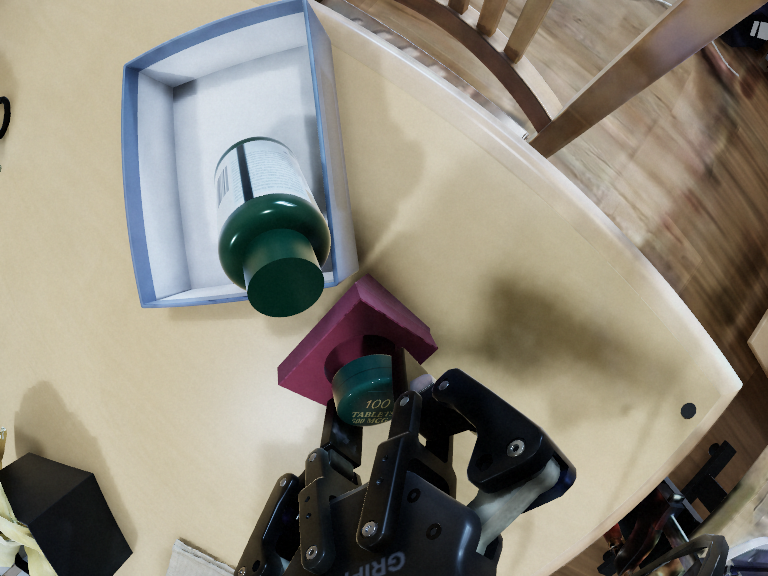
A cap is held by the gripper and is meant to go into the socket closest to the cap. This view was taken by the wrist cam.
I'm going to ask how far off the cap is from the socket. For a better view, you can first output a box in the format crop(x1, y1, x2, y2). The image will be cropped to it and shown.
crop(280, 290, 410, 420)
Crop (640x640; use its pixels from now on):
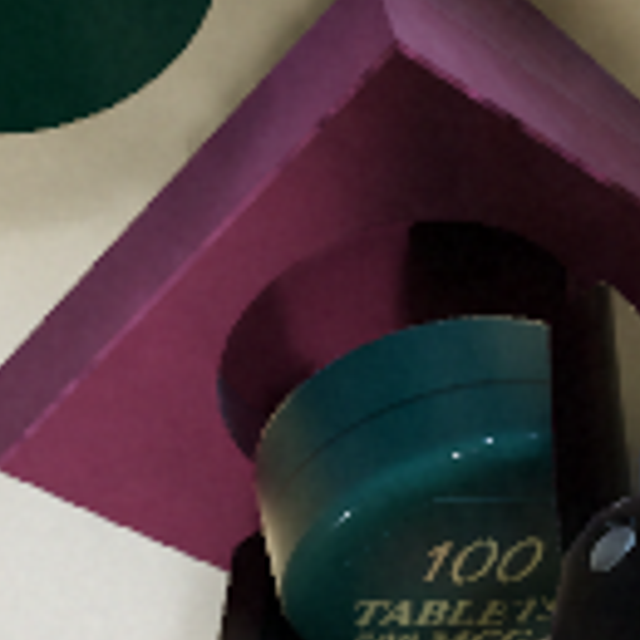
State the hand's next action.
Tilt the cap's back end 8° nearer to the camera, pivoting on its leading end. Then push it straight in.
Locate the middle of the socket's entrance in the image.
(408, 370)
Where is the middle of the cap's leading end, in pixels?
(435, 438)
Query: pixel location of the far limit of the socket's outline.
(445, 492)
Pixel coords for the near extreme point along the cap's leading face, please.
(402, 325)
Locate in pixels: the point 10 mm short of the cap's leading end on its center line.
(459, 512)
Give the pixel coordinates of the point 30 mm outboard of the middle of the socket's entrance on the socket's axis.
(469, 572)
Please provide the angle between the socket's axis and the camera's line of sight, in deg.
44
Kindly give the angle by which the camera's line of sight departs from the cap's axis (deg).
54
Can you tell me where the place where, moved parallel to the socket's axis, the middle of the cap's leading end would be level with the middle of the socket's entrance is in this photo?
(413, 367)
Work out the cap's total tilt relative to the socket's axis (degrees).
8
